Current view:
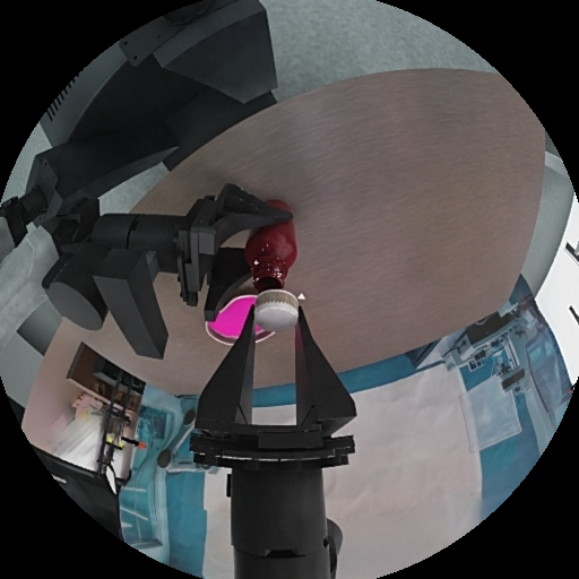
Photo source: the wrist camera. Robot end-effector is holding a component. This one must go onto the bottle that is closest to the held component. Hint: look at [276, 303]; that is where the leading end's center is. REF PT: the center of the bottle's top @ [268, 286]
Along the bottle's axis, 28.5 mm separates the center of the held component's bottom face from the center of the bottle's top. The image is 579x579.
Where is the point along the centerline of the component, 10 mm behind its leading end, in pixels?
[275, 315]
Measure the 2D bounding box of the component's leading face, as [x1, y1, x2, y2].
[254, 289, 297, 316]
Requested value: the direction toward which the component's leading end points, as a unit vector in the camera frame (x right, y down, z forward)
[-0.01, -0.74, 0.68]
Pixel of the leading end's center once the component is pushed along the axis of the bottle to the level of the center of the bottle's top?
[277, 277]
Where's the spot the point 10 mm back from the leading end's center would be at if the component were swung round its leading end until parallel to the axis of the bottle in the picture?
[276, 314]
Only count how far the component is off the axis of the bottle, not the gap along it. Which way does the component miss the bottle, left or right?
right
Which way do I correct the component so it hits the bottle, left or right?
left
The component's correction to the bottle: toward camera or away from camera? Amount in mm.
Away from camera, 11 mm.
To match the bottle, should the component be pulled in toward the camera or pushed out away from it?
Pushed out
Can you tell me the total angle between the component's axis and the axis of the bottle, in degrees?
3
